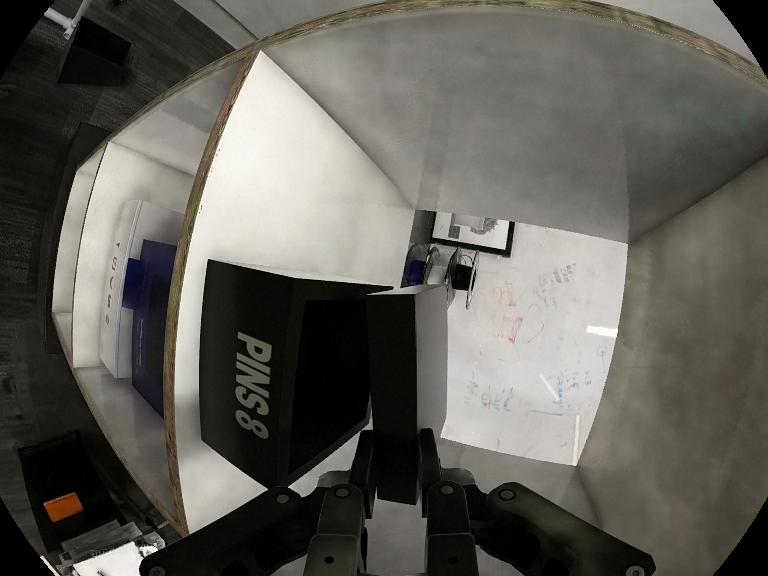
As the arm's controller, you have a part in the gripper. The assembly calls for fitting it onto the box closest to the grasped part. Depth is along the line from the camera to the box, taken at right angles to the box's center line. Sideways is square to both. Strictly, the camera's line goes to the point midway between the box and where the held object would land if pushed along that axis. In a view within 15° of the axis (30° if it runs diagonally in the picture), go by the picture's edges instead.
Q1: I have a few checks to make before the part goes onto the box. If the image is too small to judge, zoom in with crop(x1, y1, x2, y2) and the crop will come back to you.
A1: crop(140, 116, 600, 576)
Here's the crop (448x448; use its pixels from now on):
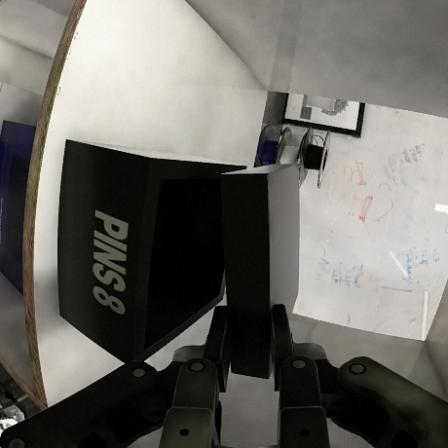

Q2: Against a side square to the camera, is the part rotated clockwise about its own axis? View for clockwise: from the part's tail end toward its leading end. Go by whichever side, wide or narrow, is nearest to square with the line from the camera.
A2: no

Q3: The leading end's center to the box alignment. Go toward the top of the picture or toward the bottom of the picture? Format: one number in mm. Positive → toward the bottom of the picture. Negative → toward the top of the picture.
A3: 10.5

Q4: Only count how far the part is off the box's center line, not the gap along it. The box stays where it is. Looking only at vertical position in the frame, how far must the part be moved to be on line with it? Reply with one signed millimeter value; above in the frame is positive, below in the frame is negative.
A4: -10.5 mm

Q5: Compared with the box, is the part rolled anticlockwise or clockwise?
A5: anticlockwise

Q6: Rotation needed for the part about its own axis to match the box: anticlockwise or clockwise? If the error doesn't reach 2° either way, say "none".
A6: clockwise

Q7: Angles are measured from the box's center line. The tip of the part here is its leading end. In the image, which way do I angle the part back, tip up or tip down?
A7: Tip up

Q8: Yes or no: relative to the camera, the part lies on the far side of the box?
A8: Yes
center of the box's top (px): (198, 254)
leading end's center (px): (257, 253)
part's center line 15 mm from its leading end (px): (282, 254)
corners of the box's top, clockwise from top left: (151, 156), (247, 165), (222, 299), (133, 370)
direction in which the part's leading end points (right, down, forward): [-0.94, 0.02, 0.33]
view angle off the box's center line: 65°
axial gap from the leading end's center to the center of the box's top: 25.1 mm
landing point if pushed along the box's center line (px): (218, 241)
